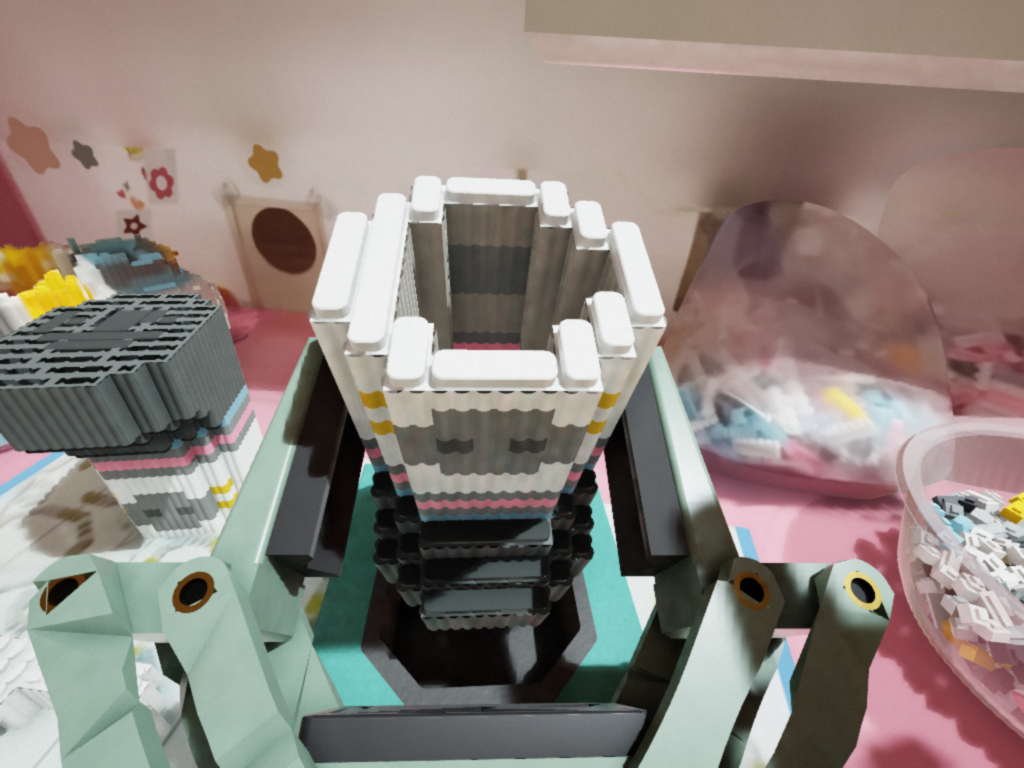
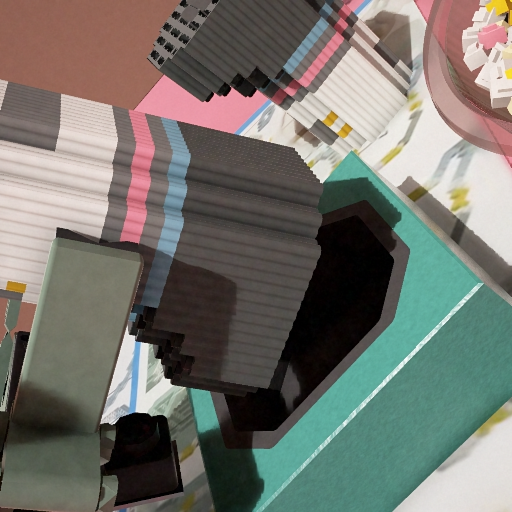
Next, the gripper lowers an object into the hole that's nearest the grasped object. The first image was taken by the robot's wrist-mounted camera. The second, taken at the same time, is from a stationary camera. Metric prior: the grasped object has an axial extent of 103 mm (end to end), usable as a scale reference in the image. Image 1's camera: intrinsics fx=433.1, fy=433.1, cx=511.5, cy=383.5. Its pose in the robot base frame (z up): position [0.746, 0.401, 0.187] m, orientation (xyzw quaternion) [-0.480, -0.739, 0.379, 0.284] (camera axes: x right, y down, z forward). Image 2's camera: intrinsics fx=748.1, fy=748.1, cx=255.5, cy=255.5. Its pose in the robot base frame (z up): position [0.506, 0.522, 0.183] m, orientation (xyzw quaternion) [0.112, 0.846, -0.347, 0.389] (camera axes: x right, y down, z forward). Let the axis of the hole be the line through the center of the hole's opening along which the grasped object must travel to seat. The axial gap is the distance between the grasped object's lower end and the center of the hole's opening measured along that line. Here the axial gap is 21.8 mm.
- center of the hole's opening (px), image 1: (481, 564)
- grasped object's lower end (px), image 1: (484, 506)
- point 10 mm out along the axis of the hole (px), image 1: (481, 547)
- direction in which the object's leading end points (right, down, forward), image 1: [-0.07, 0.56, 0.83]
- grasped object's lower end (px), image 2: (268, 272)
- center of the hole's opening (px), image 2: (297, 320)
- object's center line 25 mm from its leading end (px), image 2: (197, 258)
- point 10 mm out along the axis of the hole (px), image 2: (276, 307)
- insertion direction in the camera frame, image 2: [0.74, 0.50, 0.46]
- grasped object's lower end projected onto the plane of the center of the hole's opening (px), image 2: (315, 303)
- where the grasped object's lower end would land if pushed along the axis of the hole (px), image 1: (482, 544)
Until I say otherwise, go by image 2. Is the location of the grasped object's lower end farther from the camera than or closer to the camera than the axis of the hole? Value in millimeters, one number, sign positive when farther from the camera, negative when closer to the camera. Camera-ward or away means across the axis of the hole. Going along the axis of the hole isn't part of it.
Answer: -3
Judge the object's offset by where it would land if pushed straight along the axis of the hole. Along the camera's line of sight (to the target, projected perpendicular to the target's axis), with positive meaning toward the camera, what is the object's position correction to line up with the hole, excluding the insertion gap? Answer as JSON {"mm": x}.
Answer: {"mm": -3}
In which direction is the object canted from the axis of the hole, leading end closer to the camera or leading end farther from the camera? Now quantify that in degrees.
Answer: 7° closer
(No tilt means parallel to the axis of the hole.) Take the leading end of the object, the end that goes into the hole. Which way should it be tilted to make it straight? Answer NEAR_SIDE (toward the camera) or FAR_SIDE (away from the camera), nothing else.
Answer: FAR_SIDE
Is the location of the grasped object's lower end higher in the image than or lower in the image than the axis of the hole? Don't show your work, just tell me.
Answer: higher
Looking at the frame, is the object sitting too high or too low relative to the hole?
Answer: Too high
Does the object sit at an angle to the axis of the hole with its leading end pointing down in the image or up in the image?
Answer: up
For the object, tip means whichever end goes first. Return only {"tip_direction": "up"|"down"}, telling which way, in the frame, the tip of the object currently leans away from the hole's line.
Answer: {"tip_direction": "up"}
